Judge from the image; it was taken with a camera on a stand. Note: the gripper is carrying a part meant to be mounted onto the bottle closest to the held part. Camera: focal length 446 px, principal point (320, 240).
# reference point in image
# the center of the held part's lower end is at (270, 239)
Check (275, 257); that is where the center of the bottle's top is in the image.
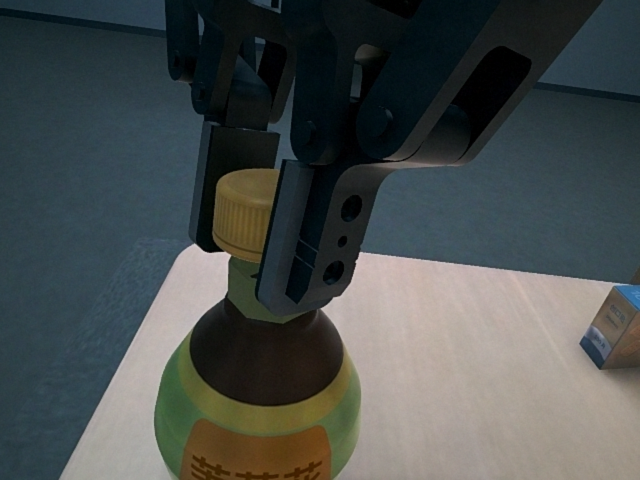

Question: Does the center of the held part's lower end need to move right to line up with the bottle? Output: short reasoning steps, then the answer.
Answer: Leading end at (270, 239), bottle at (275, 257)
Gap along the axis ≈ 5.1 mm
Pushed straight on, it lands at (269, 254)
Its miss has a component of 6.4 px left
Scale that way ≈ 3.5 px/mm
Offset = 6.4 / 3.5 = 1.8 mm
Answer: yes

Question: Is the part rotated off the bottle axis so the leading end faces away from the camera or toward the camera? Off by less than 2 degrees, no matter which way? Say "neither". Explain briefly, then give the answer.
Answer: Leading end at (270, 239)
10 mm back along its center line: (272, 206)
If it were straight, that would be at (272, 208)
The difference has a component of 2.1 px away from the camera
At about 1.75 px/mm, that's 2.1 / 1.75 = 1.2 mm
Its rear end leans asin(1.2 / 10) = 7° that way, so its leading end points toward the camera
Answer: toward
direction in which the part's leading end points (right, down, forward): [-0.12, 0.90, 0.42]
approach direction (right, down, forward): [-0.13, 0.84, 0.53]
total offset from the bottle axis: 2.5 mm
